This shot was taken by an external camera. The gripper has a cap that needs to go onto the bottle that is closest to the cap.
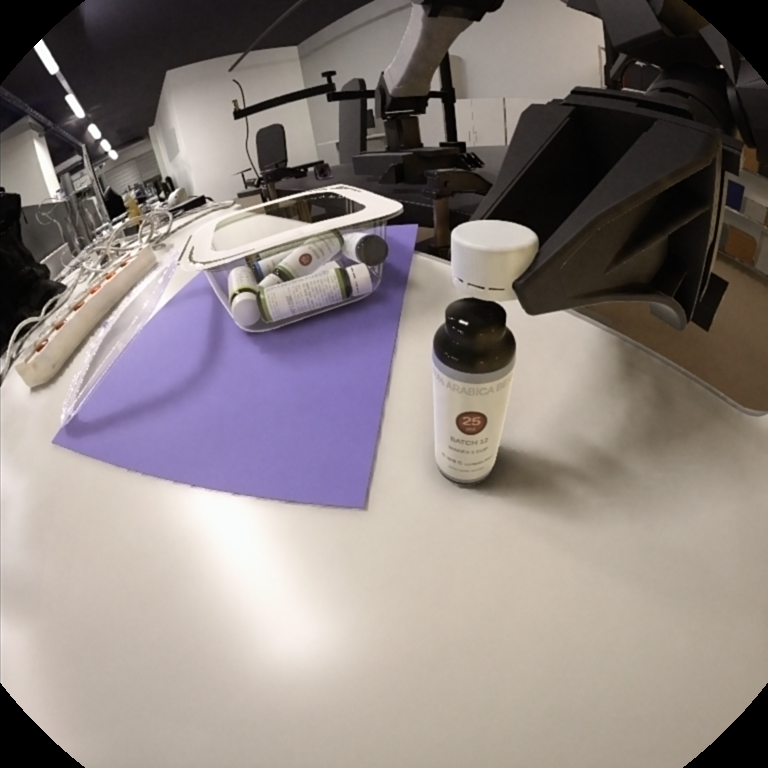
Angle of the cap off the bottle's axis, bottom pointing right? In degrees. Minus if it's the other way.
0

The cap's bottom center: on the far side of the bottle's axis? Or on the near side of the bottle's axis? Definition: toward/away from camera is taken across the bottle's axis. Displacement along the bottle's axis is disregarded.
far side

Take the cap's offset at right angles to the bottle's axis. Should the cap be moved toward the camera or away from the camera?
toward the camera

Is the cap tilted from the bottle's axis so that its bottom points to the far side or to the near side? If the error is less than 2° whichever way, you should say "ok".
ok
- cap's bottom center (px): [493, 281]
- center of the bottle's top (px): [476, 312]
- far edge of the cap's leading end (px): [493, 264]
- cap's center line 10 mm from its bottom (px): [494, 245]
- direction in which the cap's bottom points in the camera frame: [0.14, 0.71, 0.69]
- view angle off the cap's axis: 63°
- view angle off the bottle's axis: 58°

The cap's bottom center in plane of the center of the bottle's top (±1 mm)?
no
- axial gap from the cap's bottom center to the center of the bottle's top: 7 mm
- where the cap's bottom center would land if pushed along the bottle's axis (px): [492, 304]
